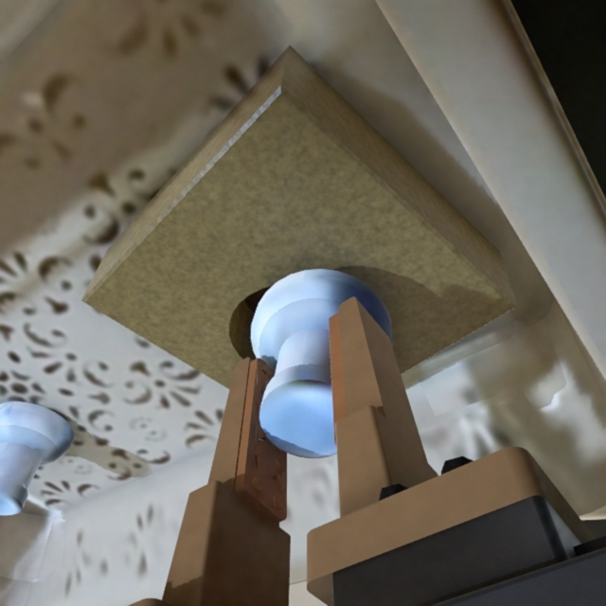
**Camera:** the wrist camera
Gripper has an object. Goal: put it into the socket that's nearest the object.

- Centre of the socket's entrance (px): (297, 336)
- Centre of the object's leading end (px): (322, 331)
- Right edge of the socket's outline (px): (366, 341)
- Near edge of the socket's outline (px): (300, 283)
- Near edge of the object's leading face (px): (328, 269)
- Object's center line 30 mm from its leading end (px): (310, 410)
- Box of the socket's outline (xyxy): [228, 283, 366, 380]
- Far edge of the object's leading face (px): (316, 387)
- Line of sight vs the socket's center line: 46 degrees
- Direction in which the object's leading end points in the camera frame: [0.10, -0.47, 0.88]
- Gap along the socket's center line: 11.6 mm
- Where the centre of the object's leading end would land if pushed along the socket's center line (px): (323, 300)
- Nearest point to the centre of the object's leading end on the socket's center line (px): (294, 367)
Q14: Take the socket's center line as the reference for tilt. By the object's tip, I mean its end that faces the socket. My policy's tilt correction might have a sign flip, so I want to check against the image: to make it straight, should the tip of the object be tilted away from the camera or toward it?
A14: The tip should be tilted toward the camera.
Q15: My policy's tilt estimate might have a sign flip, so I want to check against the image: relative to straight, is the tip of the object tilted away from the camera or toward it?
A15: The tip is tilted away from the camera.
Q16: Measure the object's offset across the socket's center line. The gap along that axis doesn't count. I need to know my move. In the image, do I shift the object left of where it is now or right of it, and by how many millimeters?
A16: Left of it, 6.3 mm
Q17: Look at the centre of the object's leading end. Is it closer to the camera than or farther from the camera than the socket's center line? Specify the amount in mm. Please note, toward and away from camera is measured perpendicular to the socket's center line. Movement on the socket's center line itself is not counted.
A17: Closer, 13.8 mm
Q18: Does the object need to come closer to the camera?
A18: No.
